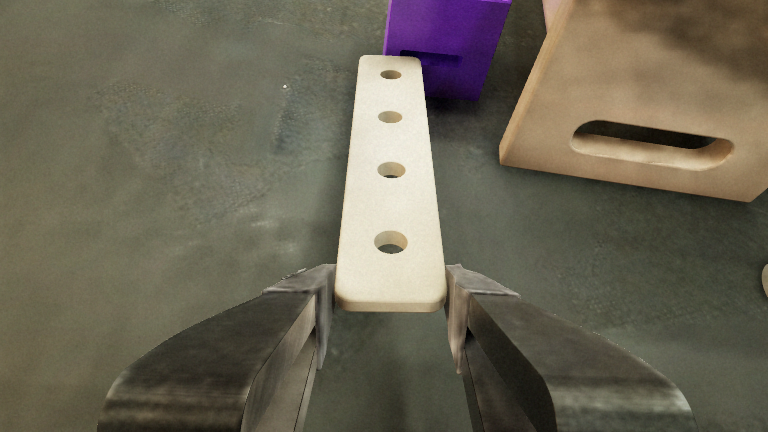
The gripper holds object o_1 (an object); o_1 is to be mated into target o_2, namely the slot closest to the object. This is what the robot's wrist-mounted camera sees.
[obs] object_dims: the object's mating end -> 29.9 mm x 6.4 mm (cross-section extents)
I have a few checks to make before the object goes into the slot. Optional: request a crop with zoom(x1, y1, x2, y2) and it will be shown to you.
zoom(230, 0, 510, 280)
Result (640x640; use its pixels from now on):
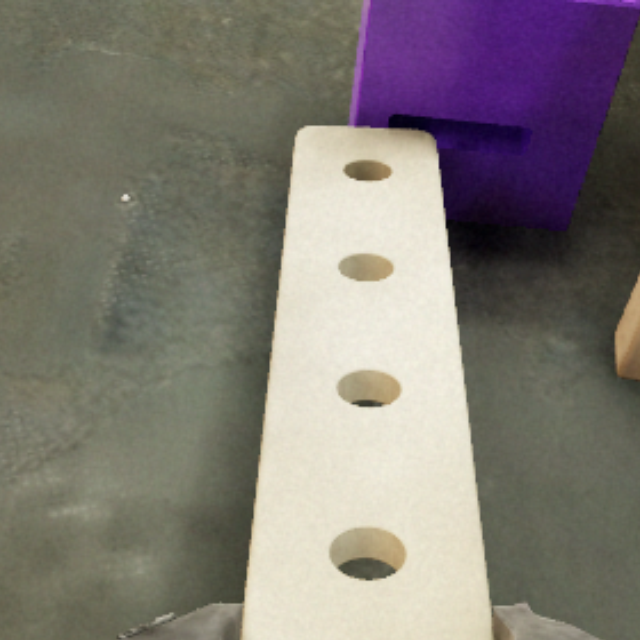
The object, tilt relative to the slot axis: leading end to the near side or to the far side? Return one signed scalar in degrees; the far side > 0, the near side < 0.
+14
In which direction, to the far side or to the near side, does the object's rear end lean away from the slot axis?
Near side
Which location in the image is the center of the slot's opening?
(458, 135)
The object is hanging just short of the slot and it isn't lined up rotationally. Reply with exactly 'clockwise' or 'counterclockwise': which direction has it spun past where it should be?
counterclockwise
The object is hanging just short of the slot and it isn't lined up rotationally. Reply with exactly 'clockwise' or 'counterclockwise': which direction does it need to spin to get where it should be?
clockwise
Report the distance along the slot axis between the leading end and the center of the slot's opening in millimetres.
1.1 mm
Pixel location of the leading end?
(364, 139)
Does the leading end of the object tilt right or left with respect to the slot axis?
Left
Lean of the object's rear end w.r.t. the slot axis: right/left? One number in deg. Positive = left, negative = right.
-2
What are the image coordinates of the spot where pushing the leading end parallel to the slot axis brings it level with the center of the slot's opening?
(364, 135)
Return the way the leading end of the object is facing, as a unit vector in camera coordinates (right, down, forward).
[0.01, -0.66, 0.75]
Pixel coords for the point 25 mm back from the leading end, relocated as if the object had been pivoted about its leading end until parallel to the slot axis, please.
(361, 218)
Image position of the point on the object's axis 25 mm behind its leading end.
(364, 192)
